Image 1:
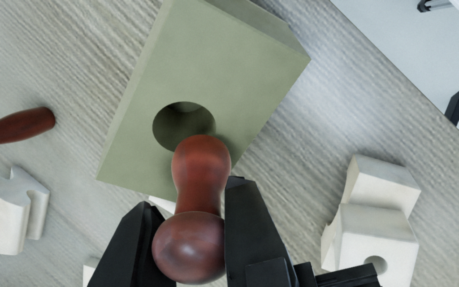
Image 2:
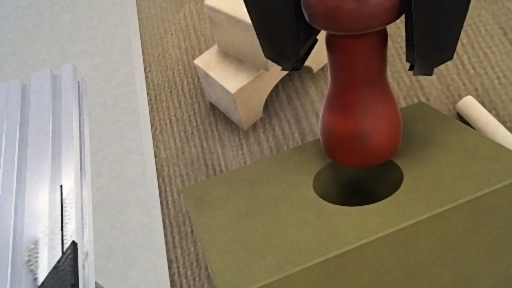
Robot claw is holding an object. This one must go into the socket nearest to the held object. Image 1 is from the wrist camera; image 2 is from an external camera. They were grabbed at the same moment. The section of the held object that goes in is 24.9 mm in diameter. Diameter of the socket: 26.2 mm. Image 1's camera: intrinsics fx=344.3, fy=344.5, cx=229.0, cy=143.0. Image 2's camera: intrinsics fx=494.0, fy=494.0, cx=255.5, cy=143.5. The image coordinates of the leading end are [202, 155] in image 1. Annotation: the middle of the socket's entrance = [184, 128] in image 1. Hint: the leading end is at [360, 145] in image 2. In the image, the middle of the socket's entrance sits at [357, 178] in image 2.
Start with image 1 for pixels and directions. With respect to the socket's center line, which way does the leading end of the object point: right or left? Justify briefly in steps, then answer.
Leading end at [202, 155]
50 mm back along its center line: [194, 255]
If it were straight, that would be at [209, 255]
The difference has a component of 14.9 px left
At about 3.15 px/mm, that's 14.9 / 3.15 = 4.7 mm
Its tail end leans asin(4.7 / 50) = 5° that way, so its leading end points right
So: Right

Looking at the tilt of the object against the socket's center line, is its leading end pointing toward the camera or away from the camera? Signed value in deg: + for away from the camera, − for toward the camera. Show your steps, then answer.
Leading end at [202, 155]
50 mm back along its center line: [194, 255]
If it were straight, that would be at [209, 255]
The difference has a component of 0.3 px toward the camera
At about 1.87 px/mm, that's 0.3 / 1.87 = 0.2 mm
Its tail end leans asin(0.2 / 50) = 0° that way
So: 0

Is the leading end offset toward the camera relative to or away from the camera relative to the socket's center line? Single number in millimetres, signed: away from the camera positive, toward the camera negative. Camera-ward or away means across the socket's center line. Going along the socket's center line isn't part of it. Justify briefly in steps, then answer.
Image 1: leading end at [202, 155], socket at [184, 128]
Image 2: leading end at [360, 145], socket at [357, 178]
Let g be the gap along the axis, d the offset away from image 1's camera, and s the offset to the right in image 1
s ≈ 6.8 mm
In image 1 it looks 11.7 mm out along the axis: 0.57 g + 0.82 d - 0.03 s = 11.7
In image 2 it looks 10.1 mm out along the axis: 0.82 g + 0.45 d + 0.35 s = 10.1
Solving: g = 2.3 mm, d = 12.9 mm
So: 12.9
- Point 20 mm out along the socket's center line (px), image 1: [185, 160]
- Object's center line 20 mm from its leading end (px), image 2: [358, 89]
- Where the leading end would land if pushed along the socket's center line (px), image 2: [361, 151]
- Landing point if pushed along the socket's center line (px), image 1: [201, 152]

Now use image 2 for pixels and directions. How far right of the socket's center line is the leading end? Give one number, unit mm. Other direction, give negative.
2.4

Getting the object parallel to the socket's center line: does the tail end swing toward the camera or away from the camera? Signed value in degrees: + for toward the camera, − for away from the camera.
-3

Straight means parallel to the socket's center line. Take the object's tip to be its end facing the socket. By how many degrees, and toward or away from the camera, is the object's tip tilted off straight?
3 degrees, away from the camera.
